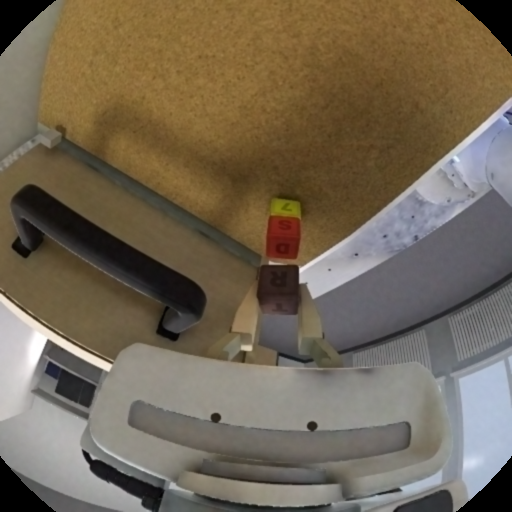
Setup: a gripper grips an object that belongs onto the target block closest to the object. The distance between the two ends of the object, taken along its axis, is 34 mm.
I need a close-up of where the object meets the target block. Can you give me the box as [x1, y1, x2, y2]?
[210, 210, 340, 340]
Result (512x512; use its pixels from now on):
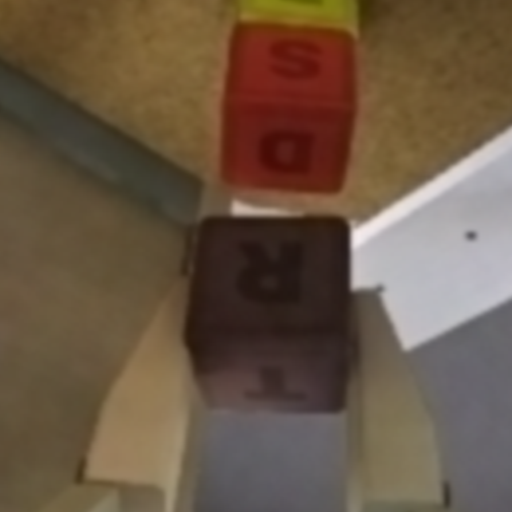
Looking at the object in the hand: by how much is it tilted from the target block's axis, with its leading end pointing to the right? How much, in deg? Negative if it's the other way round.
-0.7
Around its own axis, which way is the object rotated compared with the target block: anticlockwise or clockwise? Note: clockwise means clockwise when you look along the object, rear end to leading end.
Anticlockwise
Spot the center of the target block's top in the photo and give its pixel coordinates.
[285, 153]
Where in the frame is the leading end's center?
[277, 253]
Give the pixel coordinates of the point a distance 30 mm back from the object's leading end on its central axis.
[270, 366]
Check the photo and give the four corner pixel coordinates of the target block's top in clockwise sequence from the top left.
[225, 102], [355, 113], [339, 199], [222, 189]
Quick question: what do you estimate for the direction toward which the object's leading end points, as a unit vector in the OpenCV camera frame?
[0.11, -0.76, 0.64]
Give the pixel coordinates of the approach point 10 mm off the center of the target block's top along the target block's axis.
[283, 182]
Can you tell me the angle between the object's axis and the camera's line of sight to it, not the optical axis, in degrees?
54.6°
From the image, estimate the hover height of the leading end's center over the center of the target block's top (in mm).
32.5 mm
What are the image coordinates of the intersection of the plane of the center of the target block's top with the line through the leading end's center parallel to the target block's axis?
[284, 153]
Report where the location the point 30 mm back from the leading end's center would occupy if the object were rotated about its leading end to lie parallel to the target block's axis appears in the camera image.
[269, 364]
